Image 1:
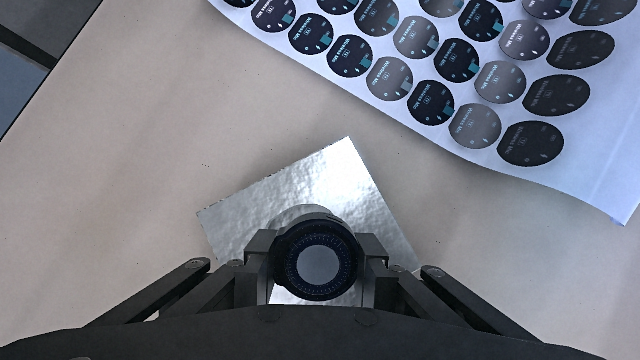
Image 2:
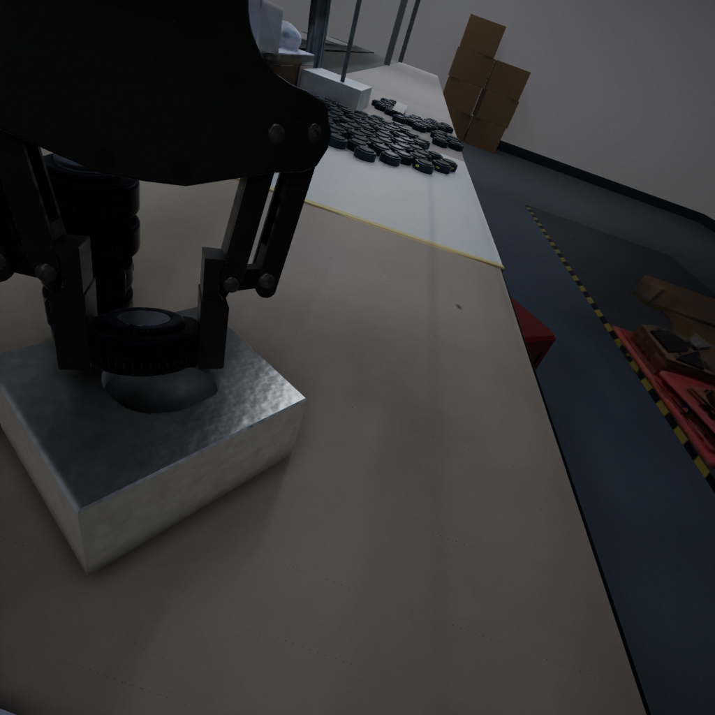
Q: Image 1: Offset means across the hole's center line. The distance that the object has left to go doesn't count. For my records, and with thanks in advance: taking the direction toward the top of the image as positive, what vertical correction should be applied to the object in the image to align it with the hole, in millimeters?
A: +1.5 mm

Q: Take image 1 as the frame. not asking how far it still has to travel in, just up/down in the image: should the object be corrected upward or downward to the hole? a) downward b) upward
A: b

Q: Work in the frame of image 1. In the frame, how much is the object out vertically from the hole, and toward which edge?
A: 1.5 mm, toward the bottom edge

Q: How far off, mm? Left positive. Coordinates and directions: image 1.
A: -4.4 mm

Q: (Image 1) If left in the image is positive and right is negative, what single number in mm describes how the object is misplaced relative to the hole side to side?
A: -4.4 mm

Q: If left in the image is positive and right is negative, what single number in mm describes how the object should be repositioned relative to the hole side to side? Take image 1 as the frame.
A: +4.4 mm

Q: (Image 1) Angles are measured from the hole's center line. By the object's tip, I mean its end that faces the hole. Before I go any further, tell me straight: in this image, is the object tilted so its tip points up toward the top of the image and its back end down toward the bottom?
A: Yes

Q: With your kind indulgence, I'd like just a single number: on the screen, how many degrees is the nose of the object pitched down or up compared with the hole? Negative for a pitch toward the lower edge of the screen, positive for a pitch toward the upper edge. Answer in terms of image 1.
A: +17°
